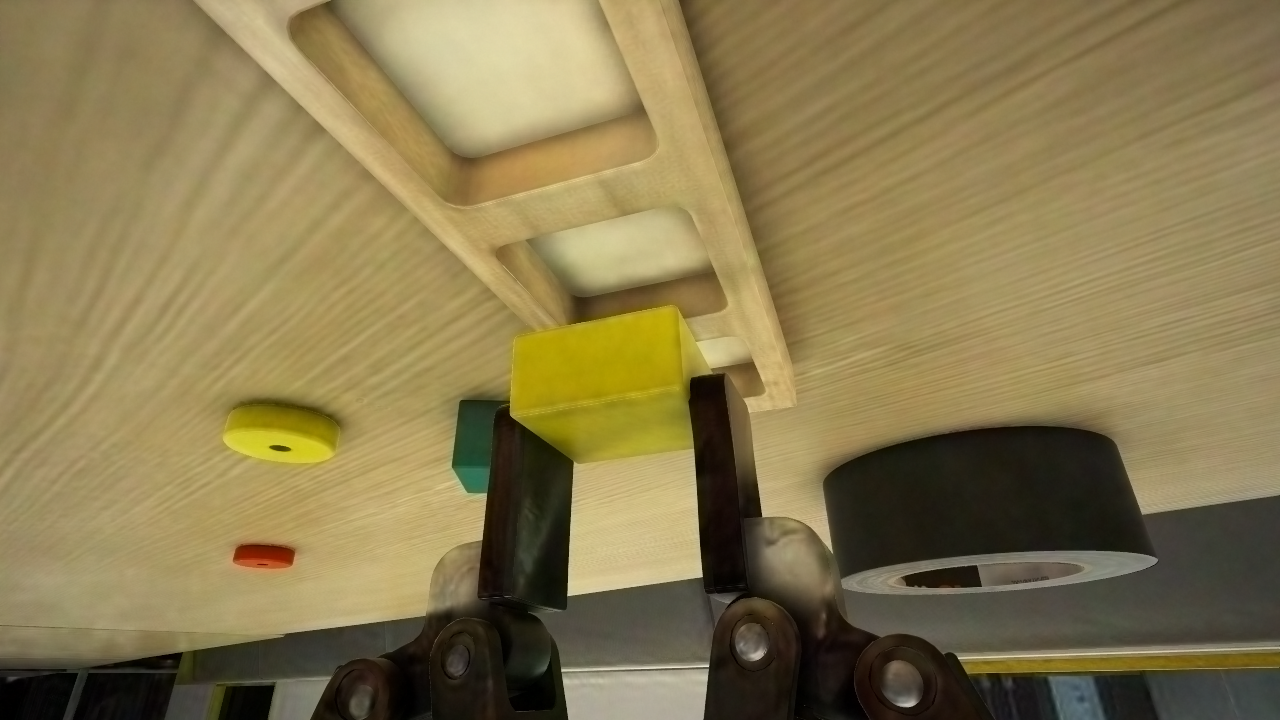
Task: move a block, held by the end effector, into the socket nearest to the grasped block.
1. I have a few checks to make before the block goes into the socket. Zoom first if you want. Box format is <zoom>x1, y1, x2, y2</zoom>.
<zoom>340, 90, 800, 550</zoom>
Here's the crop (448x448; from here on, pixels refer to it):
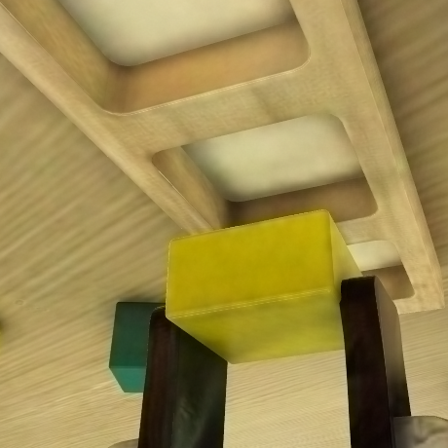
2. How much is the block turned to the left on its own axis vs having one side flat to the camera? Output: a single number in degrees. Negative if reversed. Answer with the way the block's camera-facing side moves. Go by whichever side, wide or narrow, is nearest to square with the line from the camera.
+19.1
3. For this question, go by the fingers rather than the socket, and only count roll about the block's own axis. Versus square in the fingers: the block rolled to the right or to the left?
Right
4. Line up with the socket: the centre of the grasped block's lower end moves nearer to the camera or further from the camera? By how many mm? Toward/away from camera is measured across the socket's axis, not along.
Nearer, 1.6 mm
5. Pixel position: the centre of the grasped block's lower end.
(272, 257)
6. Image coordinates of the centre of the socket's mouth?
(272, 187)
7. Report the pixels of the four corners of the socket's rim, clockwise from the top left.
(143, 155), (336, 109), (381, 215), (226, 243)
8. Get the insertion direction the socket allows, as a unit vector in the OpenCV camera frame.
[-0.01, -0.89, 0.45]
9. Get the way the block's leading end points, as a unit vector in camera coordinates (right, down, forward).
[-0.03, -0.89, 0.45]
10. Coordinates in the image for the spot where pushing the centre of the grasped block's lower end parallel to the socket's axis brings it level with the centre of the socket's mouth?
(272, 191)
